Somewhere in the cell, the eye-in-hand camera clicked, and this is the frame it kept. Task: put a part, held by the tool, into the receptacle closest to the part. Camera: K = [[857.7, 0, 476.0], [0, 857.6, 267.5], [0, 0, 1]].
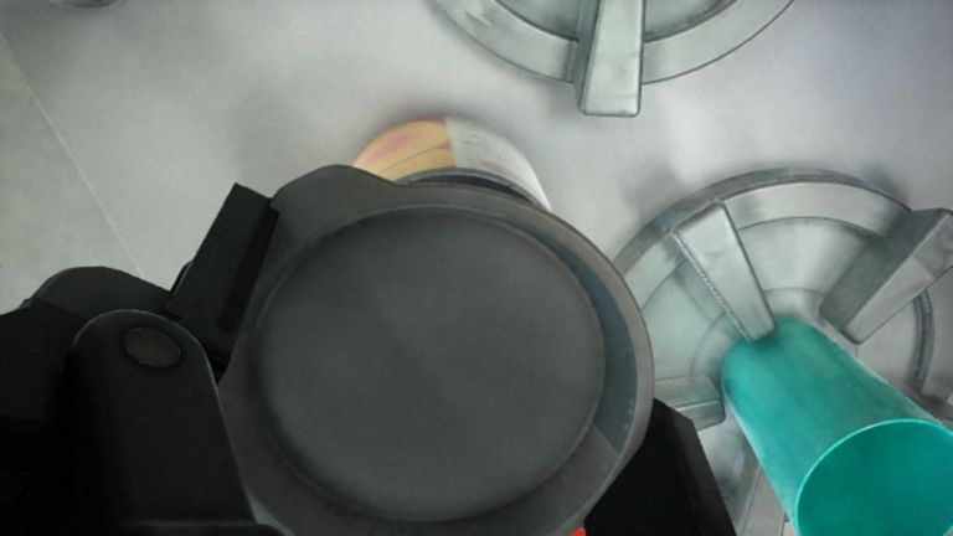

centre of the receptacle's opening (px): x=451, y=291
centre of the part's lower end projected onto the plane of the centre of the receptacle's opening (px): x=415, y=209
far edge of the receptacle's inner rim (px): x=464, y=395
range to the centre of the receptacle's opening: 21.5 cm
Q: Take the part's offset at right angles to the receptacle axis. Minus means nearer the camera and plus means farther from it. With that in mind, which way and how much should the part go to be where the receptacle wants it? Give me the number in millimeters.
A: +22.7 mm
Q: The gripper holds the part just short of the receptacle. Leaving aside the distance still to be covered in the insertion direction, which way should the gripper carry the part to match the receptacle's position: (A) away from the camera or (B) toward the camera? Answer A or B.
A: A
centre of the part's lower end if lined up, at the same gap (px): x=483, y=487
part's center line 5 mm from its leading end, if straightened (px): x=430, y=389
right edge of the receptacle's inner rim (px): x=571, y=275
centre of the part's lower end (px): x=429, y=373
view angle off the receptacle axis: 24°
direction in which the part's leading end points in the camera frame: [-0.08, -0.38, 0.92]
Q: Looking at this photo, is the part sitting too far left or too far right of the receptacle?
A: It's sitting too far left.
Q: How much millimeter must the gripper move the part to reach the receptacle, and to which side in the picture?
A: 6.3 mm to the right
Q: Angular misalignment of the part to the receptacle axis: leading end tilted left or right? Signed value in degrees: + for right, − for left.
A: 1
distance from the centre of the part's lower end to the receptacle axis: 23.5 mm
